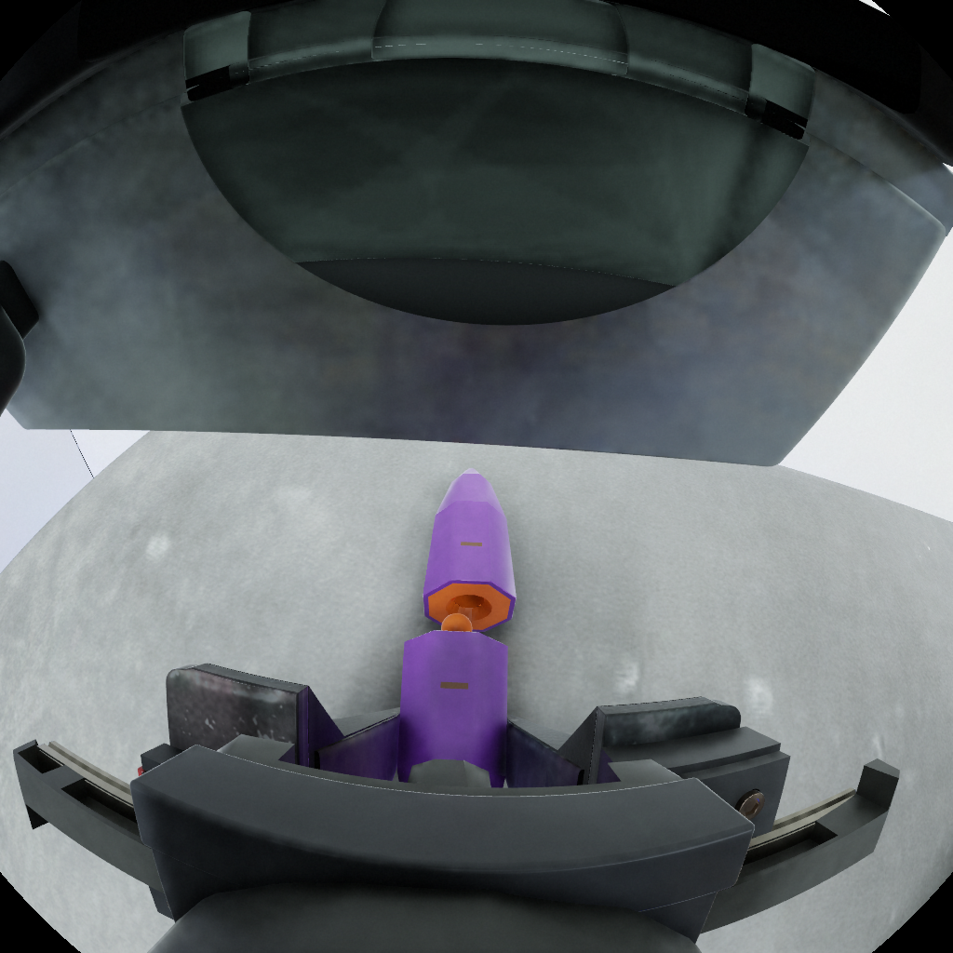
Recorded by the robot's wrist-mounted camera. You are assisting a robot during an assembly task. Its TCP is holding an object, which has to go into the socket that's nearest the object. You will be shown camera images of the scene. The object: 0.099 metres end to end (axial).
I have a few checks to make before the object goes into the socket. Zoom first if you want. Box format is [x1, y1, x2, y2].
[360, 550, 530, 720]
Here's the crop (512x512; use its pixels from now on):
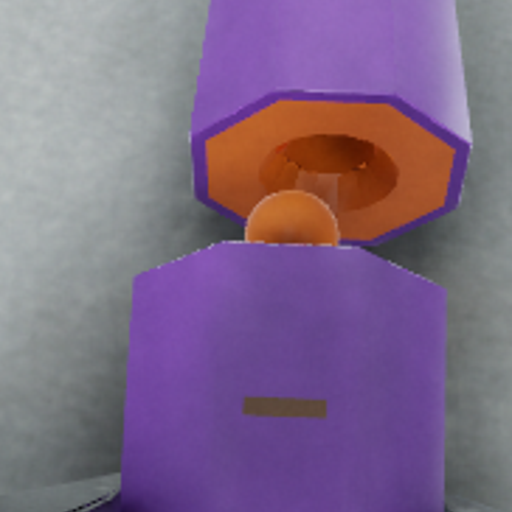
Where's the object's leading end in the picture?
(293, 195)
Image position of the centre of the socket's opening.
(328, 174)
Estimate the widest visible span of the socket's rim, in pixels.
133 px
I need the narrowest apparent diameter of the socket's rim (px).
73 px
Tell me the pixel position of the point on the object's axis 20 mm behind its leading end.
(287, 348)
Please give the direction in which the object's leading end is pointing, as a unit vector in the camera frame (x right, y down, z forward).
[0.01, -0.68, 0.74]
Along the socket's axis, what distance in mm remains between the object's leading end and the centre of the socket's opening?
5.4 mm
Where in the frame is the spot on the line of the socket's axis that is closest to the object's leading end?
(328, 210)
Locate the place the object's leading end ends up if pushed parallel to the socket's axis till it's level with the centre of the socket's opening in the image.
(294, 159)
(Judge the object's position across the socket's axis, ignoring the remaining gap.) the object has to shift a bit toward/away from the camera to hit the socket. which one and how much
away, 3.1 mm
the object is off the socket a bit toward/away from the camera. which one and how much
toward, 3.1 mm
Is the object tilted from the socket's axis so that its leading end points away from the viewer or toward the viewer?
toward
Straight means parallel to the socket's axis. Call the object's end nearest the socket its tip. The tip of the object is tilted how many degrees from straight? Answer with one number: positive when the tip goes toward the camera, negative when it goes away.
+4°
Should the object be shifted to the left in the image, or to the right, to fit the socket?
It should be shifted to the right.
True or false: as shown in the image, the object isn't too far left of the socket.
False
